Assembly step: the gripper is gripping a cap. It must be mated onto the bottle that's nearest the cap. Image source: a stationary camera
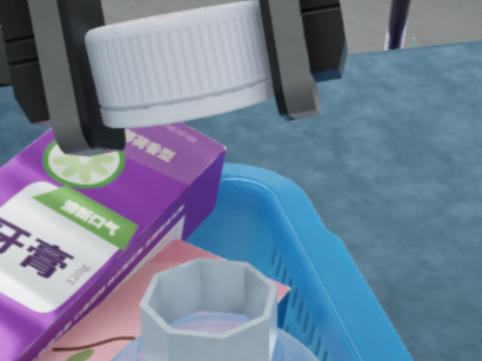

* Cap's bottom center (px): (193, 107)
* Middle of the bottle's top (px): (210, 295)
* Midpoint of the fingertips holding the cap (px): (191, 98)
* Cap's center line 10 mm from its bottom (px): (181, 53)
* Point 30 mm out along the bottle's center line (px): (207, 161)
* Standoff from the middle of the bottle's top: 0.037 m
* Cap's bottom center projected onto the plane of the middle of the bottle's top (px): (198, 270)
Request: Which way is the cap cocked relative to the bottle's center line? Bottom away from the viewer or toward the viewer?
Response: Toward
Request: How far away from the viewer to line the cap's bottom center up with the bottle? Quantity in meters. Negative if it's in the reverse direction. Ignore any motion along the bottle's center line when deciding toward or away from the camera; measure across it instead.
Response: -0.009
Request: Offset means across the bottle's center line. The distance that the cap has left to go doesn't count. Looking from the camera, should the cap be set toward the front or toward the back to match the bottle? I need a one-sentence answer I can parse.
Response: It should be set toward the front.
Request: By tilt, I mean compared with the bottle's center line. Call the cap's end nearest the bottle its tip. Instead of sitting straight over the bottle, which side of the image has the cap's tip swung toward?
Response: Right
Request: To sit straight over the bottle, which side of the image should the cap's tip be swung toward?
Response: Left
